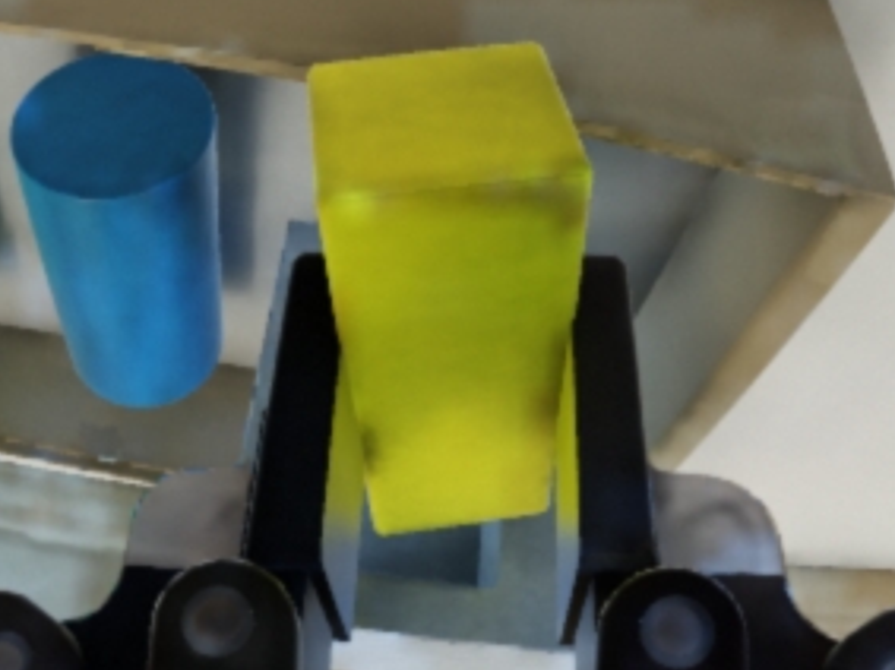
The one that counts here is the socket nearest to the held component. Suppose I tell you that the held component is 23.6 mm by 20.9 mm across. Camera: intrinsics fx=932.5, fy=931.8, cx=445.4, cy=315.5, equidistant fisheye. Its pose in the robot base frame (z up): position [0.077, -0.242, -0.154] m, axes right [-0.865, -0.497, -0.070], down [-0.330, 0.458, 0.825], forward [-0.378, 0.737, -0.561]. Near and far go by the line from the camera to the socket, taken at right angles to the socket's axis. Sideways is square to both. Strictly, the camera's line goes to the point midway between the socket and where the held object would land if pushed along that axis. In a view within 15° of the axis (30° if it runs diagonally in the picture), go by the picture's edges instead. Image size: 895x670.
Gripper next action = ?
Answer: Swing the held component's back end 13° to the right and 2° toward the viewer, pivoting on its leading end. Turn it 12° clockwise, as seen from its back end. Move the held component 3.3 mm to the left. Then slide it straight in.
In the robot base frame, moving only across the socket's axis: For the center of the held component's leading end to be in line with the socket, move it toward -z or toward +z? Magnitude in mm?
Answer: +z, 0.6 mm
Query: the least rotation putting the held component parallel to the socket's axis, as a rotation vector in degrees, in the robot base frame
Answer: [-6, -2, -12]
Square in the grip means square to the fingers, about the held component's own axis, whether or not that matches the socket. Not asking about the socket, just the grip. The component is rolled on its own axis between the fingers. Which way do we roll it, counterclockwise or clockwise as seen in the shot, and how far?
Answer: Clockwise, 11°
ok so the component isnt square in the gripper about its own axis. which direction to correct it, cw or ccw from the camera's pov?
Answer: cw
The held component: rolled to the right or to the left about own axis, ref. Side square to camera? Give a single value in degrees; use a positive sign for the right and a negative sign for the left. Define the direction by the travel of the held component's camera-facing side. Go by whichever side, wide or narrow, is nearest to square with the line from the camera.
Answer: 7
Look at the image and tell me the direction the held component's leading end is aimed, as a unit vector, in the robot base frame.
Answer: [-0.52, 0.85, 0.10]
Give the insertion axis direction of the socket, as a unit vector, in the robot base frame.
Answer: [-0.33, 0.94, 0.00]
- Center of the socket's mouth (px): (411, 499)
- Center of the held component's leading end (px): (451, 461)
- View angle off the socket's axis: 24°
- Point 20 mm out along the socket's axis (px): (433, 443)
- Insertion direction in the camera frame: [-0.18, 0.54, 0.82]
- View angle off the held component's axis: 31°
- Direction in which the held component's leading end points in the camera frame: [0.02, 0.64, 0.76]
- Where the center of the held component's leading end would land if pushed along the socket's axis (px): (434, 498)
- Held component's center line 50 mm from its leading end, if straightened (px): (548, 243)
